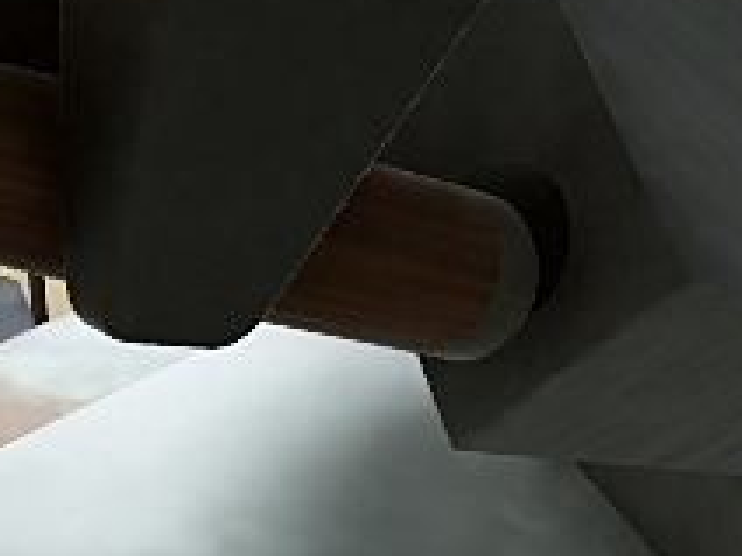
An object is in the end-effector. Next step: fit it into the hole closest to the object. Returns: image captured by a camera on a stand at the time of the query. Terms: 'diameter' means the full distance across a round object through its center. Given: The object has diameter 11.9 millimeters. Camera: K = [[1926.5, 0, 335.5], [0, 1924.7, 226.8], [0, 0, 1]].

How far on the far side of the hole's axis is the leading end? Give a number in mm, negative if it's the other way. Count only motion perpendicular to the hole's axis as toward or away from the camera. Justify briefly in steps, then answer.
Leading end at (485, 280), hole at (501, 241)
Gap along the axis ≈ 4.3 mm
Pushed straight in, it lands at (522, 287)
Its miss has a component of 29.5 px towards the camera
Scale that way ≈ 10.43 px/mm
Offset = 29.5 / 10.43 = 2.8 mm
Answer: -2.8

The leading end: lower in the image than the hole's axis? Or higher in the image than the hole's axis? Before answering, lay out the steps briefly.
Leading end at (485, 280), hole at (501, 241)
Gap along the axis ≈ 4.3 mm
Pushed straight in, it lands at (522, 287)
Its miss has a component of 41.0 px down in the image
Scale that way ≈ 13.56 px/mm
Offset = 41.0 / 13.56 = 3.0 mm
Answer: Lower

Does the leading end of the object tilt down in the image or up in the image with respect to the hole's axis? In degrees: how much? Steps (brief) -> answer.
Leading end at (485, 280)
30 mm back along its center line: (178, 207)
If it were straight, that would be at (166, 222)
The difference has a component of 17.3 px up in the image
At about 16.51 px/mm, that's 17.3 / 16.51 = 1.0 mm
Its back end leans asin(1.0 / 30) = 2° that way, so its leading end points down in the image
Answer: Down, 2 degrees

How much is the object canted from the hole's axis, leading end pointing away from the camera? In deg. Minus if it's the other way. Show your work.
If it were straight, the object would be seen about 41° from end-on
It's seen about 39° from end-on
Its back end leans 41 - 39 = 2° towards the camera, so its leading end points away from the camera
Answer: +2

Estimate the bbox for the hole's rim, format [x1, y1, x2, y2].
[437, 157, 570, 327]

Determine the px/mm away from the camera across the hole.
10.3

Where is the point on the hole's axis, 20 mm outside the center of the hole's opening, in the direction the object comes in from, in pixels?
(311, 202)

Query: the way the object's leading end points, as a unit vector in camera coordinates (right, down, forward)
[0.67, 0.17, 0.72]
